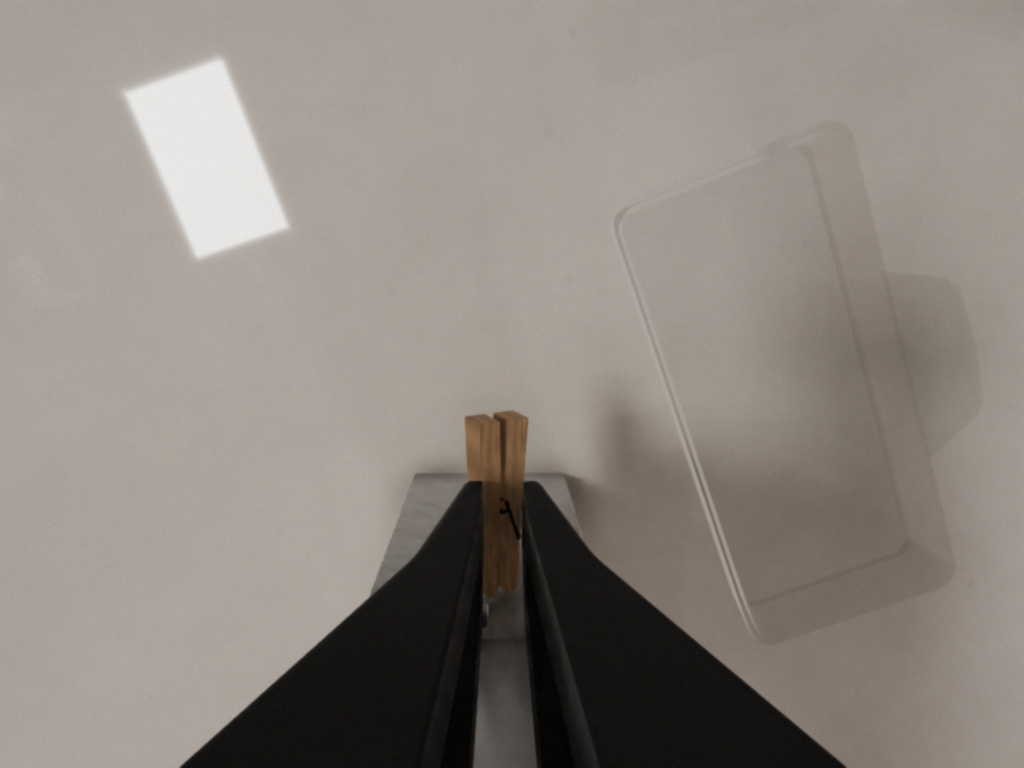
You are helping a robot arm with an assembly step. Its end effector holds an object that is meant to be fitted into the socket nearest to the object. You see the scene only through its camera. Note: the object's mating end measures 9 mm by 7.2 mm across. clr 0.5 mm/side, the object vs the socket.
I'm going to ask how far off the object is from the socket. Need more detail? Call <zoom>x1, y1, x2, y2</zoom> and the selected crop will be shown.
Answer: <zoom>360, 420, 610, 670</zoom>
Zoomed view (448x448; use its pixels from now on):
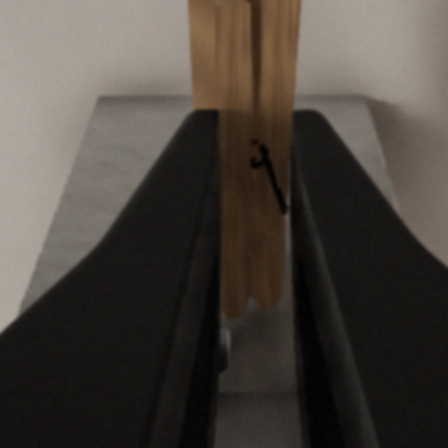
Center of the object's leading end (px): (240, 298)
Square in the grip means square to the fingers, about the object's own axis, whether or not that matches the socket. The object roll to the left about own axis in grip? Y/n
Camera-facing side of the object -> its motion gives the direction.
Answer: No
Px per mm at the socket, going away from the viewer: 5.5
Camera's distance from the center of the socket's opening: 12.5 cm
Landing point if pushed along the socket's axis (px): (240, 318)
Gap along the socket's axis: 2 mm
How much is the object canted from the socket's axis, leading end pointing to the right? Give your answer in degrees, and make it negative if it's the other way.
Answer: -1
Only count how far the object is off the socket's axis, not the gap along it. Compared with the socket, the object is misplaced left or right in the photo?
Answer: Right
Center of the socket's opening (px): (184, 350)
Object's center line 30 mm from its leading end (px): (244, 51)
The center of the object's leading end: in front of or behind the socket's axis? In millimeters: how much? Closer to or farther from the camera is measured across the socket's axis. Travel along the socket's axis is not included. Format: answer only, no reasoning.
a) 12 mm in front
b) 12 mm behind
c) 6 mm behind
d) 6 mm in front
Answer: c
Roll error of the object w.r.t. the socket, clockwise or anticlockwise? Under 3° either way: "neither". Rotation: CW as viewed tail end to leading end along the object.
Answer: Anticlockwise
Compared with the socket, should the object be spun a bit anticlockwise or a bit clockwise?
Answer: clockwise
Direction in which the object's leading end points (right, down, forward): [-0.02, 0.98, 0.21]
